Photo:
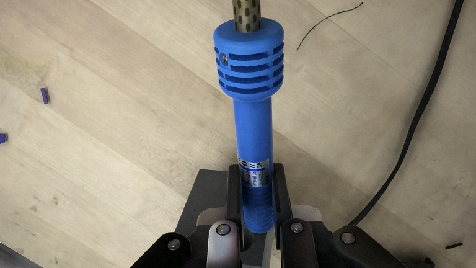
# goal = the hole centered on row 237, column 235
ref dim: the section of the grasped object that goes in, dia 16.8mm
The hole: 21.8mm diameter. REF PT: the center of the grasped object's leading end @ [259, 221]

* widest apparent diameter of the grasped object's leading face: 30 px
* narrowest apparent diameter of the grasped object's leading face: 24 px
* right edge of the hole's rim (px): [254, 235]
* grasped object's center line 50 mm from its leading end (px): [255, 155]
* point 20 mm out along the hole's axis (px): [233, 215]
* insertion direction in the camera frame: [0.07, 0.80, 0.60]
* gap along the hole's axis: 16 mm
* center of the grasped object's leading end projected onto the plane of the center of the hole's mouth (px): [260, 238]
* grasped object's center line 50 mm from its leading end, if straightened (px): [256, 152]

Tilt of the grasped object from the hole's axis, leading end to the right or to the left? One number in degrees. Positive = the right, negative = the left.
1

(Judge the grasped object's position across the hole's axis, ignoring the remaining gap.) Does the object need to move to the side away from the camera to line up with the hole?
Yes

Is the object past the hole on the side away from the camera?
No

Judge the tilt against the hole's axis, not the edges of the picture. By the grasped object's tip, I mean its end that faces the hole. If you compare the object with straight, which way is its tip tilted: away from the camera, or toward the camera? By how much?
Away from the camera, 2 degrees

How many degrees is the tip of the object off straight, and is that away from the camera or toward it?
2°, away from the camera
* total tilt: 2°
